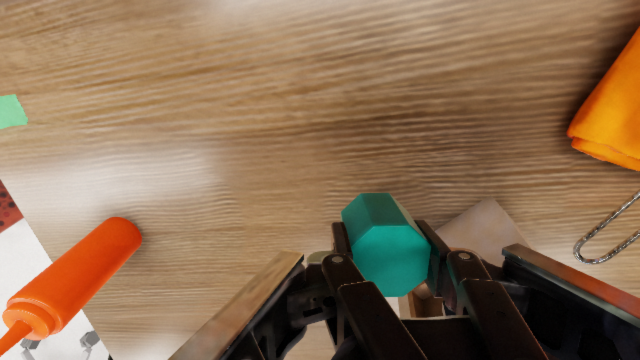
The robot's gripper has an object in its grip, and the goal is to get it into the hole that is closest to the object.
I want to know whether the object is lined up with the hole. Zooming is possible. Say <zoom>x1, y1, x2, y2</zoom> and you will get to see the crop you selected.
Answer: <zoom>280, 100, 540, 360</zoom>
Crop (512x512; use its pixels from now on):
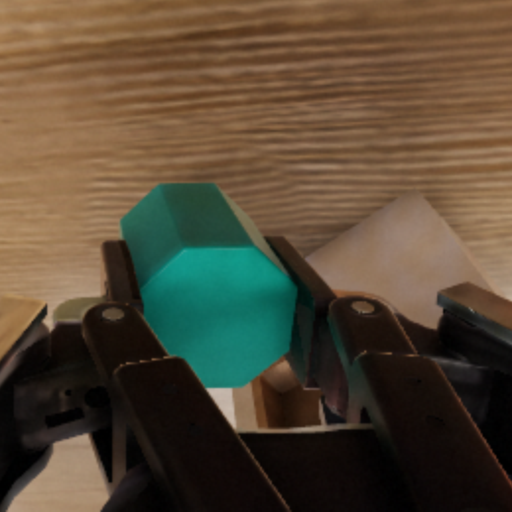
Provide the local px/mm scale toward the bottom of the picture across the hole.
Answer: 3.5
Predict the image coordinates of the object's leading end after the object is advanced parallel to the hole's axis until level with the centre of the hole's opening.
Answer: (331,403)
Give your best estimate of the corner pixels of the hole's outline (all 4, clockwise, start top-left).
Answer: (259,375), (366,313), (418,433), (279,498)
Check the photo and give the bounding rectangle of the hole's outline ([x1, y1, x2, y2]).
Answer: [259, 313, 418, 498]
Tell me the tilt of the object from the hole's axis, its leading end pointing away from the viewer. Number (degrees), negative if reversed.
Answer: +2
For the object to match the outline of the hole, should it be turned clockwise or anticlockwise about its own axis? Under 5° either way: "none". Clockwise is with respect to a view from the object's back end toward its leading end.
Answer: Clockwise
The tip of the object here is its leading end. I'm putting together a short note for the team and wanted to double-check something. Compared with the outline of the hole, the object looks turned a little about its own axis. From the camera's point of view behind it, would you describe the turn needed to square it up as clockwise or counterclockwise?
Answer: Clockwise
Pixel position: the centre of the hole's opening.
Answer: (326,399)
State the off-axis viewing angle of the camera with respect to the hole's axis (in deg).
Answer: 49
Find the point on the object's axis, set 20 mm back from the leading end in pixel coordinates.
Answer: (194,274)
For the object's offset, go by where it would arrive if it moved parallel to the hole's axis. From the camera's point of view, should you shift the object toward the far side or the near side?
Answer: The far side
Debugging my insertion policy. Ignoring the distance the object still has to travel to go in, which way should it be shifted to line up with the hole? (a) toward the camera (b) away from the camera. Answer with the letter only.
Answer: b
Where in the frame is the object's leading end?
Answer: (244,320)
